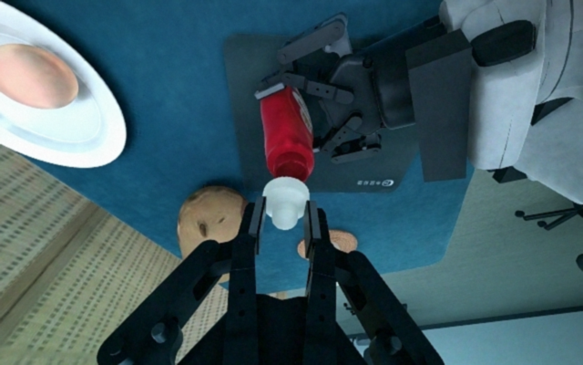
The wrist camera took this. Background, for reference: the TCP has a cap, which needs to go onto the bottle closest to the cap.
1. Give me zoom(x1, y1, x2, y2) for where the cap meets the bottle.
zoom(230, 150, 330, 250)
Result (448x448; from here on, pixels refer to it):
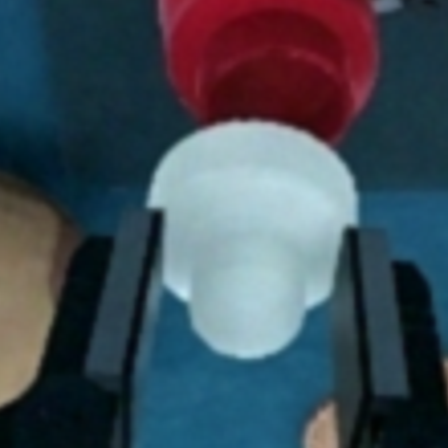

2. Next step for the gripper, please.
Tilt the cap's back end 3 degrees to the right and 4 degrees further from the camera, pivoting on its leading end. Move the cap 5.0 mm to the right and 12.2 mm nearer to the camera. Then push it straight on.

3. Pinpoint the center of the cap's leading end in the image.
(253, 201)

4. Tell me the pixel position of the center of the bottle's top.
(275, 110)

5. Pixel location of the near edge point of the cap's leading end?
(249, 119)

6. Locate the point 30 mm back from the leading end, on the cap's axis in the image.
(246, 324)

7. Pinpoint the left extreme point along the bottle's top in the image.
(195, 114)

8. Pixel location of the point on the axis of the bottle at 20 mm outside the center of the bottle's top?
(280, 185)

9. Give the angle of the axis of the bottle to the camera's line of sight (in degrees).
41 degrees

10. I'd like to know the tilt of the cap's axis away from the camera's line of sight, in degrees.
42 degrees

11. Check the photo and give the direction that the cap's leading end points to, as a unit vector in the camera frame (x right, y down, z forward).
[0.02, -0.63, 0.78]

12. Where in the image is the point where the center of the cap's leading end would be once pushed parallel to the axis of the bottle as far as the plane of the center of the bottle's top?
(252, 158)

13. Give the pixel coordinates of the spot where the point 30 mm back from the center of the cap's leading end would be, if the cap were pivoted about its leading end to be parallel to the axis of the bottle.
(257, 332)
